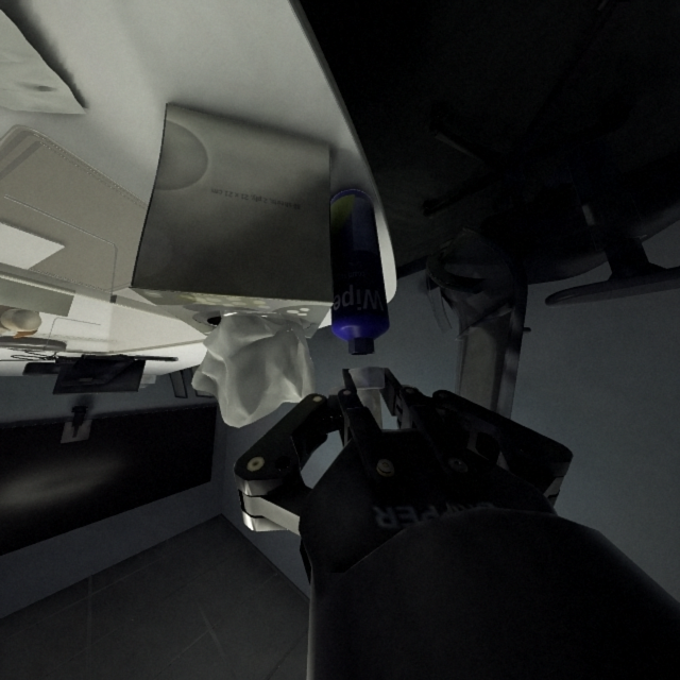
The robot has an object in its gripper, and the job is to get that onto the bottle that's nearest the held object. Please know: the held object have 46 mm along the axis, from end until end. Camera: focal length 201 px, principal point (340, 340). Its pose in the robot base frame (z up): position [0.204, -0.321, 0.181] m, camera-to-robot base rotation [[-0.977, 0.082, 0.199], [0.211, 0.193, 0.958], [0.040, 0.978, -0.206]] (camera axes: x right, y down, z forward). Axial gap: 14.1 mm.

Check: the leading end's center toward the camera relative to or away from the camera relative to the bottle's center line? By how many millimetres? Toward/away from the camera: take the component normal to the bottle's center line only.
Can't tell exactly from this view: probably between 13.0 mm toward and 15.0 mm away. I'd look again from closer, or from another side.
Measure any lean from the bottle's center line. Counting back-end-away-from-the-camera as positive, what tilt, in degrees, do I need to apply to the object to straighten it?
5 degrees
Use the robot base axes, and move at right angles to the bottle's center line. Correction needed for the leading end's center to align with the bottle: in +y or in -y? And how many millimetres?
Hard to tell from this view: probably between 10.0 mm -y and 13.0 mm +y. A closer look or another angle would help.
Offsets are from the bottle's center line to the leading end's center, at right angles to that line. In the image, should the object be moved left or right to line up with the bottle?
Left
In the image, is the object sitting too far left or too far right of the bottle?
Right
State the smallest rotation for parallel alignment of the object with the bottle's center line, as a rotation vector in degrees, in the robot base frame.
[-5, 1, 0]
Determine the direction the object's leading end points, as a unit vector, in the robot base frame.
[0.02, 0.08, -1.00]
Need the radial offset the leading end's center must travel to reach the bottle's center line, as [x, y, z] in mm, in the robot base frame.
[3.0, 4.6, 0.0]
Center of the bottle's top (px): (361, 353)
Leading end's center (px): (366, 369)
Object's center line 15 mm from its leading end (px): (367, 388)
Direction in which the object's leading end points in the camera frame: [-0.04, -0.96, 0.29]
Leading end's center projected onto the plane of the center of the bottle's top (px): (364, 352)
